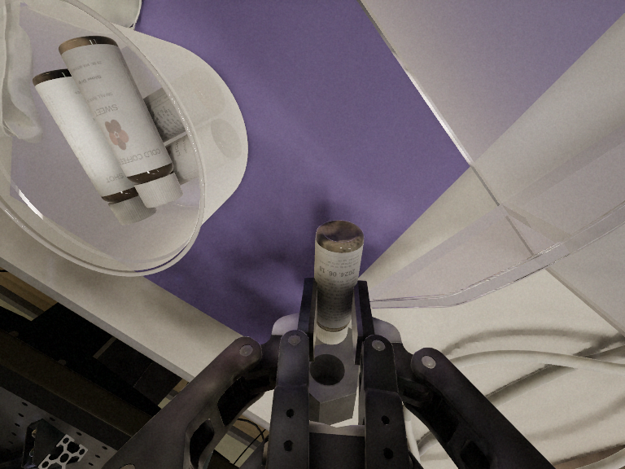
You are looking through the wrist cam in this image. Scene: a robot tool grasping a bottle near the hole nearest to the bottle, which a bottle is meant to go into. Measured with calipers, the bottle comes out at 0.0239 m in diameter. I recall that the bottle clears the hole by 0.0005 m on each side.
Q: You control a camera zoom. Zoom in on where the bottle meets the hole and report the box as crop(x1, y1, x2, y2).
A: crop(200, 220, 430, 450)
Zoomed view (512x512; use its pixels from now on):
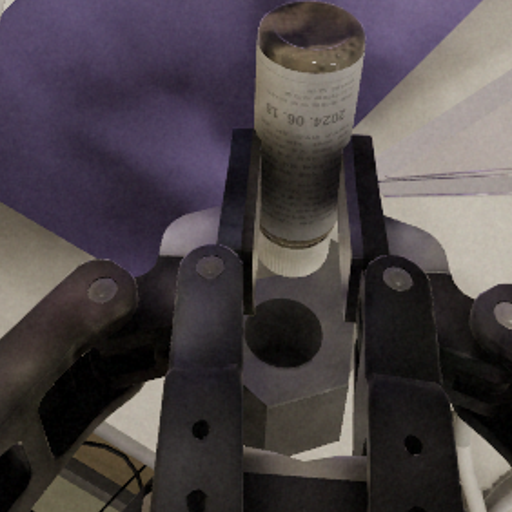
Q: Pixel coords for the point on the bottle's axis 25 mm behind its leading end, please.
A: (296, 188)
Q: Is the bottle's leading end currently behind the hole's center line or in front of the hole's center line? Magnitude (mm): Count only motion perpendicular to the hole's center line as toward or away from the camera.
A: 0 mm
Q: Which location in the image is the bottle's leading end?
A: (291, 246)
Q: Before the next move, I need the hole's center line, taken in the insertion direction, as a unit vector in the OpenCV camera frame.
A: [-0.03, 0.88, 0.47]
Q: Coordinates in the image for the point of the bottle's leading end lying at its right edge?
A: (327, 250)
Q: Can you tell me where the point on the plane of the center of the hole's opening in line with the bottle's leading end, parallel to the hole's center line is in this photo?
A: (284, 330)
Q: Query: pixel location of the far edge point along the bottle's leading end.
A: (293, 217)
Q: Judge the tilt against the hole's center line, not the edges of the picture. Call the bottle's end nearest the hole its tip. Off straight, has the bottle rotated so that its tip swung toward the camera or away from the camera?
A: Away from the camera
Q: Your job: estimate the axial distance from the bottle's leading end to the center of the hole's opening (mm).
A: 37 mm
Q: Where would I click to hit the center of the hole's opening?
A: (283, 331)
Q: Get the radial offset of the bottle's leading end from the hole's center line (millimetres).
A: 1 mm
